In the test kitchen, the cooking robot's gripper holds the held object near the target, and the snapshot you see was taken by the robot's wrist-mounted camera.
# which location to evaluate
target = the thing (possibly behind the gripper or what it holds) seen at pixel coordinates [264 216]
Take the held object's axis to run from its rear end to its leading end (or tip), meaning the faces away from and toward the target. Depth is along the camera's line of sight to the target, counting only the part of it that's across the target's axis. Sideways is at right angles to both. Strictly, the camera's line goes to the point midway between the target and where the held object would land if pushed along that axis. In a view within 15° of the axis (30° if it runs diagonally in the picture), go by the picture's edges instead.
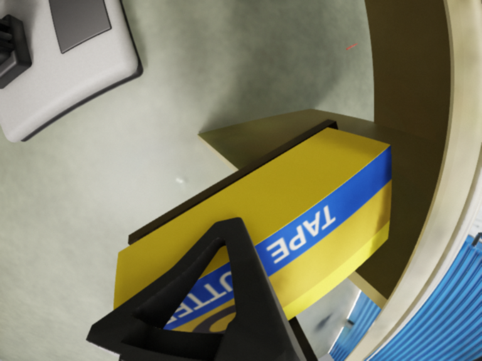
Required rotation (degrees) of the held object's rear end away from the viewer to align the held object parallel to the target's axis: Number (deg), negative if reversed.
2

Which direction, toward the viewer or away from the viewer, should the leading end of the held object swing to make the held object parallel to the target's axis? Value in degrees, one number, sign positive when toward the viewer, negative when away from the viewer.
2

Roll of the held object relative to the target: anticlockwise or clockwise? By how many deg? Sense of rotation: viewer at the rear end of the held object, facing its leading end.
anticlockwise, 1 degree

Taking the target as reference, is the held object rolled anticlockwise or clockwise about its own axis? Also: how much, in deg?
anticlockwise, 1 degree

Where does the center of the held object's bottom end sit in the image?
(251, 231)

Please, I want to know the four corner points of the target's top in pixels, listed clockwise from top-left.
(128, 242), (341, 117), (351, 193), (189, 300)

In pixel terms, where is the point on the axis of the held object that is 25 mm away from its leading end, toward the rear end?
(267, 251)

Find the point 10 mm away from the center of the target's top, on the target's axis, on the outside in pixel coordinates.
(270, 223)

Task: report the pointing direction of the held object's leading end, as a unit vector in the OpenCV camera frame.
[-0.37, -0.35, 0.86]

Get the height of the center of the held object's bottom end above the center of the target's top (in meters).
0.010 m

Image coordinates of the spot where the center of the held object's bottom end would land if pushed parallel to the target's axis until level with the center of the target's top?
(245, 223)

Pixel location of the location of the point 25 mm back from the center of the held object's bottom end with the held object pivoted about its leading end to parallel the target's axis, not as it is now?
(267, 252)
